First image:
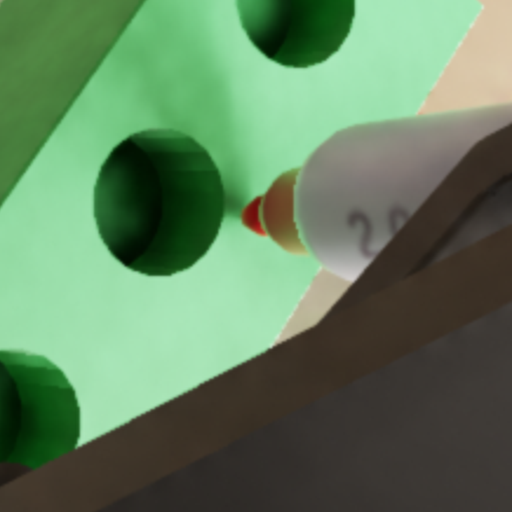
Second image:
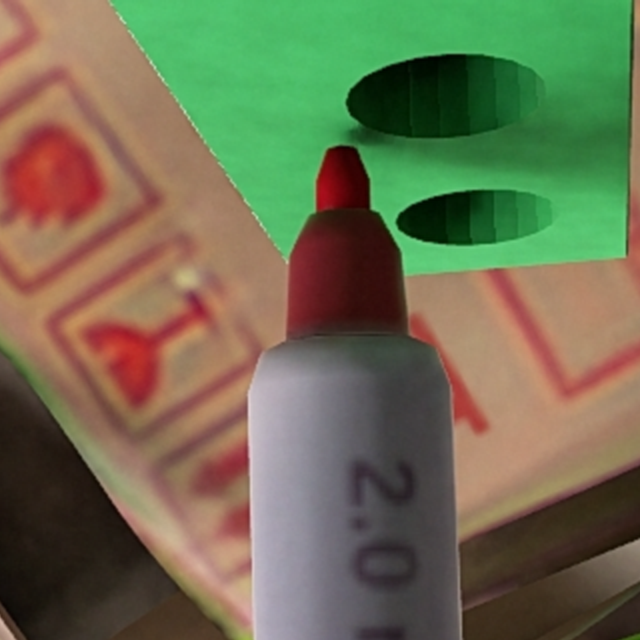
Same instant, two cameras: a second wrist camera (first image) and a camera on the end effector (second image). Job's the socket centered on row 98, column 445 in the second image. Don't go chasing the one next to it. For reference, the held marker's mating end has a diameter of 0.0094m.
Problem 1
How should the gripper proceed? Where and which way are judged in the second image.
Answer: Tilt the held marker's back end 5° nearer to the camera, pivoting on its leading end. Shift the held marker 8.2 mm to the right and 5.7 mm nearer to the camera. Then push it straight in.
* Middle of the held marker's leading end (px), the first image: (248, 217)
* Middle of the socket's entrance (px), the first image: (160, 202)
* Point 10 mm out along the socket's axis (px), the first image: (212, 202)
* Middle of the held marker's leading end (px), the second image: (341, 144)
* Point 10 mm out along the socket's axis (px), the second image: (450, 223)
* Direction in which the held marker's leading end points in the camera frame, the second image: [-0.03, -0.99, 0.12]
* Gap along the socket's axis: 0.9 mm
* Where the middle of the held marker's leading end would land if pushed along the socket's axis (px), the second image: (341, 134)
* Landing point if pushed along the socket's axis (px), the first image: (243, 217)
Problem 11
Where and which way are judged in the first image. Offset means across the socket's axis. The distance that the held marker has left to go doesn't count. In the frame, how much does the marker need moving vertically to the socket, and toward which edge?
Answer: 1.5 mm, toward the top edge
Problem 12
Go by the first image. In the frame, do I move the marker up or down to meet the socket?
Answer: up
